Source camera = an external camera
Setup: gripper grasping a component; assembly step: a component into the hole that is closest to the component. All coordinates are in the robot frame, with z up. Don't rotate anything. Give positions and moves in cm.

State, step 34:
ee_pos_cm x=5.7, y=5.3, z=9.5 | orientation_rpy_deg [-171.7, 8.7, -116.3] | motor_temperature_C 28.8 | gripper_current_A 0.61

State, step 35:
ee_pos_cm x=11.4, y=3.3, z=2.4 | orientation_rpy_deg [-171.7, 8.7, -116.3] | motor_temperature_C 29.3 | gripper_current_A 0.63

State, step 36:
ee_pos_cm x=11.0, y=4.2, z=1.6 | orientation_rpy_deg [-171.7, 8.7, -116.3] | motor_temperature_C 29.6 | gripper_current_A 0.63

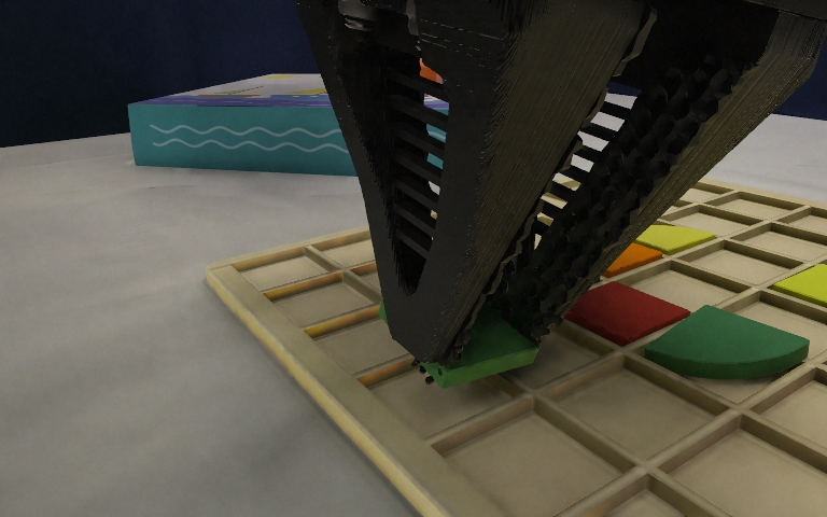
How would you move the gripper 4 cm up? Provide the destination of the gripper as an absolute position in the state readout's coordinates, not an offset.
x=11.0, y=4.2, z=5.6

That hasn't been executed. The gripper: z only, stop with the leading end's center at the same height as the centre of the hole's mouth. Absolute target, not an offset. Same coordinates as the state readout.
x=11.0, y=4.2, z=0.6

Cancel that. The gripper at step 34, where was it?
x=5.7, y=5.3, z=9.5
